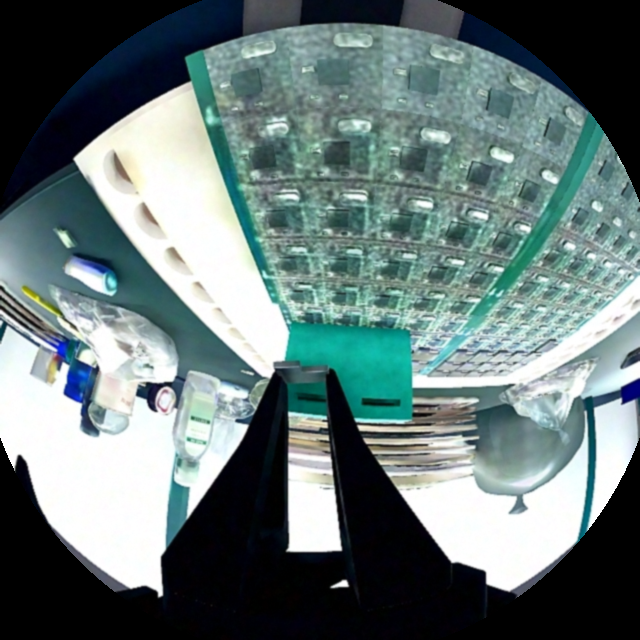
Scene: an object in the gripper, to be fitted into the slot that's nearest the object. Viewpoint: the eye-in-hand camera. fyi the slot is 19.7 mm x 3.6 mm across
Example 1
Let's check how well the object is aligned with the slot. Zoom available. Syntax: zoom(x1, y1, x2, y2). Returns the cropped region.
zoom(260, 320, 360, 420)
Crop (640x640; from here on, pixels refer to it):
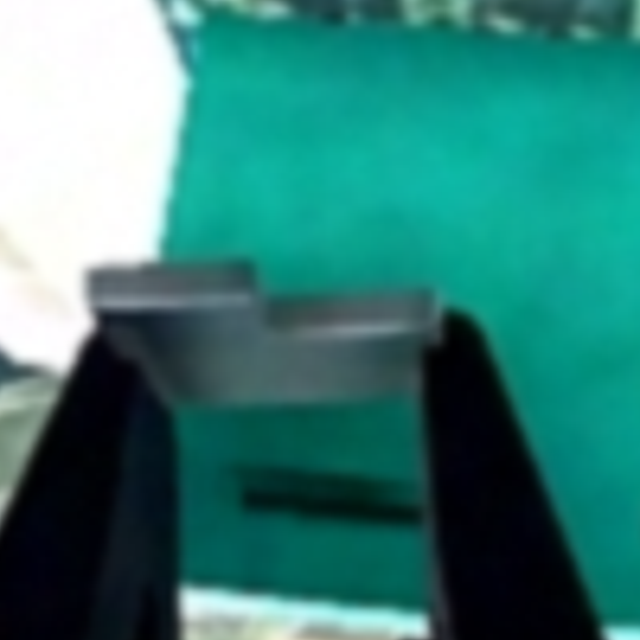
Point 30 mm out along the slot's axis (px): (302, 409)
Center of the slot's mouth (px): (342, 497)
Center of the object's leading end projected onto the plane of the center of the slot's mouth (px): (323, 457)
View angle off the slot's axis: 10.8°

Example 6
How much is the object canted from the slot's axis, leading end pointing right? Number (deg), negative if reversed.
-1.8

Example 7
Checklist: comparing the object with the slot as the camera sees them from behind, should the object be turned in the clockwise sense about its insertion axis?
Yes

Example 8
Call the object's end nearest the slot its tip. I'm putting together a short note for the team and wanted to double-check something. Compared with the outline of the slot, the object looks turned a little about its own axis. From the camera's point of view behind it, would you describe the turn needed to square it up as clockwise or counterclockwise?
Clockwise
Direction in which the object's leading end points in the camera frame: [0.02, 0.51, 0.86]

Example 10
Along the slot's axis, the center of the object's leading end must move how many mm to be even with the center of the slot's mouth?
Hard to tell from nearly end-on: roughly 18 to 31 mm. A look from the side would help.
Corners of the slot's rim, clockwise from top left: (220, 461), (472, 486), (468, 531), (213, 505)

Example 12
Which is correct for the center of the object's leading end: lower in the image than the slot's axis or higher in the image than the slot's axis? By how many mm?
3.2 mm higher

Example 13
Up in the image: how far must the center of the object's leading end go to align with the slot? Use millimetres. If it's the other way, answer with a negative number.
-3.2

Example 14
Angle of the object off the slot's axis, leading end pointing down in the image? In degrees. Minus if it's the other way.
+1.7
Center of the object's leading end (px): (291, 387)
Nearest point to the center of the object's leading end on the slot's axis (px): (314, 436)
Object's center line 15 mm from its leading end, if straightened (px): (261, 319)
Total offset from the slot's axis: 3.5 mm
